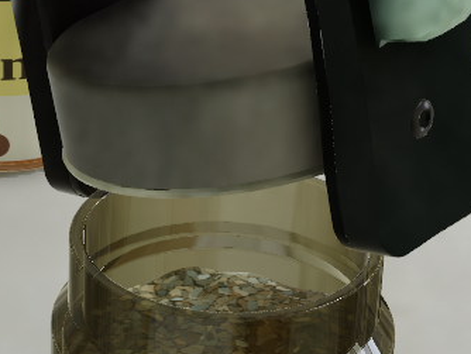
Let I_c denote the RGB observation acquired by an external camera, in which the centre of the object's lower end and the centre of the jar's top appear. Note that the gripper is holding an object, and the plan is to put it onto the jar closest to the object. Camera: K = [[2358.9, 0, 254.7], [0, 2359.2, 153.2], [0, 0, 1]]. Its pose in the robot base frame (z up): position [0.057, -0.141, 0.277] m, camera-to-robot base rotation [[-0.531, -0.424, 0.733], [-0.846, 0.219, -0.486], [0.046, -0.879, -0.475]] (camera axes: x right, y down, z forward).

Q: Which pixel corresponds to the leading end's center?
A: [244, 126]
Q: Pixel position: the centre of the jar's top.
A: [227, 234]
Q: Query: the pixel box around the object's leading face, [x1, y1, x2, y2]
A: [63, 60, 427, 200]
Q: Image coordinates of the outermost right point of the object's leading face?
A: [427, 98]
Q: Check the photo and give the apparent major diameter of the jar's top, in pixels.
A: 316 px
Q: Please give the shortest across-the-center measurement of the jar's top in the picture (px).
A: 160 px
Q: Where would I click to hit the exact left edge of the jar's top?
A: [67, 226]
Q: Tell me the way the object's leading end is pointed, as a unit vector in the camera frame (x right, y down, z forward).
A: [0.16, 0.92, 0.35]
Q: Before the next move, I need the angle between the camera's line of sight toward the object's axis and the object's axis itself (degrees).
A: 70°
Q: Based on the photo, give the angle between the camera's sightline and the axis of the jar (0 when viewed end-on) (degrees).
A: 60°
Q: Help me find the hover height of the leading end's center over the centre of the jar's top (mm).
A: 13.0 mm
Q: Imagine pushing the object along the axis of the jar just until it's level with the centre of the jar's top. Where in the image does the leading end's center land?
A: [240, 217]
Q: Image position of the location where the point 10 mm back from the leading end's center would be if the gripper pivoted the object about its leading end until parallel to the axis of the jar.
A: [248, 52]
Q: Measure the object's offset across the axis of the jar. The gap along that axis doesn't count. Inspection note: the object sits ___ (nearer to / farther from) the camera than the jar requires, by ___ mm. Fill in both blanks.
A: Farther from, 4.2 mm
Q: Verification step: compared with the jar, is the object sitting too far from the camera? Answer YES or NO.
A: YES
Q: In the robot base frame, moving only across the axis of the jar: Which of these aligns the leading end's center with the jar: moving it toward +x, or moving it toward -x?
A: -x
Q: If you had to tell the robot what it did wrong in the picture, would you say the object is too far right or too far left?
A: I'd say it's too far right.
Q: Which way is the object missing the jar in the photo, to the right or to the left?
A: It's missing it to the right.
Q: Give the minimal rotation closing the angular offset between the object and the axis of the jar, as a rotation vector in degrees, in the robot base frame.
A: [6, -13, 0]
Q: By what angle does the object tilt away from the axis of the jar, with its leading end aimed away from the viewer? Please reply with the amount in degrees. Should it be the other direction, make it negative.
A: -7
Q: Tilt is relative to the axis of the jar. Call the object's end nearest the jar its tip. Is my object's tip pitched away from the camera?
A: No.
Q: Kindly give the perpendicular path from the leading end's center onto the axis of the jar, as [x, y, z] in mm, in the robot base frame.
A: [-2.7, 3.6, 0.0]
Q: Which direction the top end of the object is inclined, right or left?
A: It is inclined to the left.
